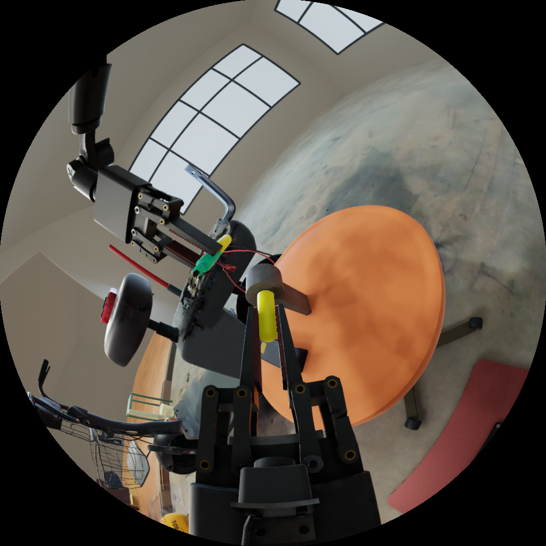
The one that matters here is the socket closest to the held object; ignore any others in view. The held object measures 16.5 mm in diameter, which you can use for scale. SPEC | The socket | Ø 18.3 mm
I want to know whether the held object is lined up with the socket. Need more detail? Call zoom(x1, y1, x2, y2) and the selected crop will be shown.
zoom(210, 260, 310, 360)
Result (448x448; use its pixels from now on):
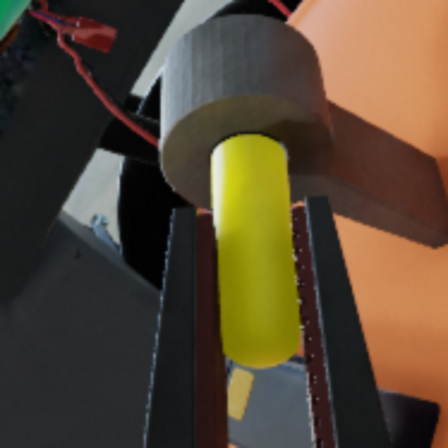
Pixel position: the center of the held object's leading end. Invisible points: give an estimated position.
[248, 157]
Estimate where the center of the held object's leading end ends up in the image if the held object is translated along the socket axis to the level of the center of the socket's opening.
[247, 144]
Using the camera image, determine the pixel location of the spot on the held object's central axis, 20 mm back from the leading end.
[253, 231]
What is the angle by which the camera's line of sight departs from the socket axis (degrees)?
46
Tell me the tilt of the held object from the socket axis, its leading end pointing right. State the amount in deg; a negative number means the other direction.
+1
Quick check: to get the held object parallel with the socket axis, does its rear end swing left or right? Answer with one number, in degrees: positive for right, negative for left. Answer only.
+1
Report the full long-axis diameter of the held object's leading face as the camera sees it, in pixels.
75
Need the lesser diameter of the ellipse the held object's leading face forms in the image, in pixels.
47
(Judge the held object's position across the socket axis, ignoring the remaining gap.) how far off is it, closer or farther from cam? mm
closer, 4.9 mm
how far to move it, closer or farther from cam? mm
farther, 4.9 mm
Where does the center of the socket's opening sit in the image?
[248, 159]
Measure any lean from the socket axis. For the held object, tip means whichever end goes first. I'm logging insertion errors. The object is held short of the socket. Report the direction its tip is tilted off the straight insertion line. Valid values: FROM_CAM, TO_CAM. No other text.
TO_CAM
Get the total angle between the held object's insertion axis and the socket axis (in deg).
5
